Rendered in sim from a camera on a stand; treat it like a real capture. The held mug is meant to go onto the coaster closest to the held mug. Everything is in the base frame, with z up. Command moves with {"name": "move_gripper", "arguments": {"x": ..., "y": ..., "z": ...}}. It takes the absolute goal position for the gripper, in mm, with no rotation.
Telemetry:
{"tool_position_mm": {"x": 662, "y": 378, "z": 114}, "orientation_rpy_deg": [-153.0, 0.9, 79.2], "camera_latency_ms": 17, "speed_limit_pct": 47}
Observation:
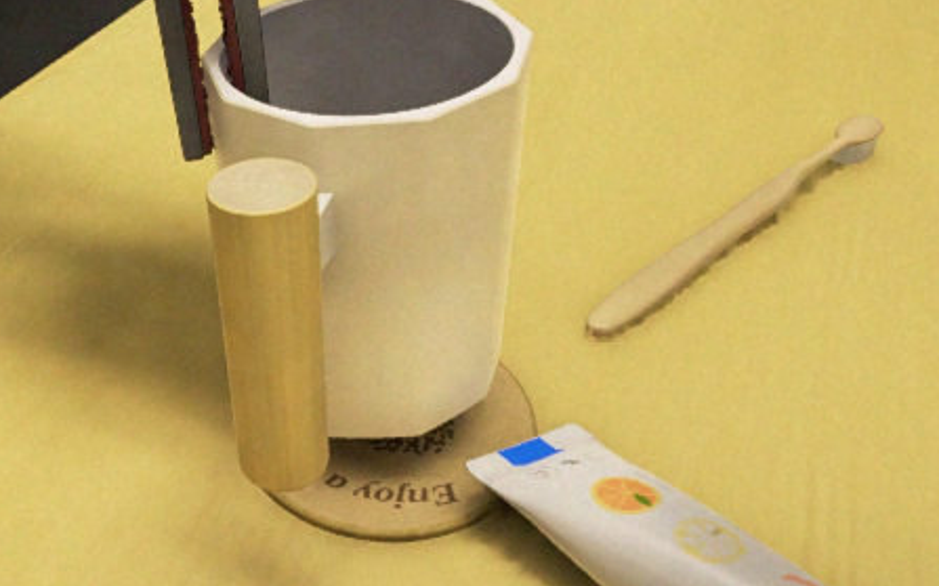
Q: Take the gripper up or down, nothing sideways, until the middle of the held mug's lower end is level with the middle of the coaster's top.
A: {"name": "move_gripper", "arguments": {"x": 662, "y": 378, "z": 89}}
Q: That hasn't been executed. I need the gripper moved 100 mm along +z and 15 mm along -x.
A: {"name": "move_gripper", "arguments": {"x": 647, "y": 378, "z": 214}}
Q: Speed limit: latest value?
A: 47%
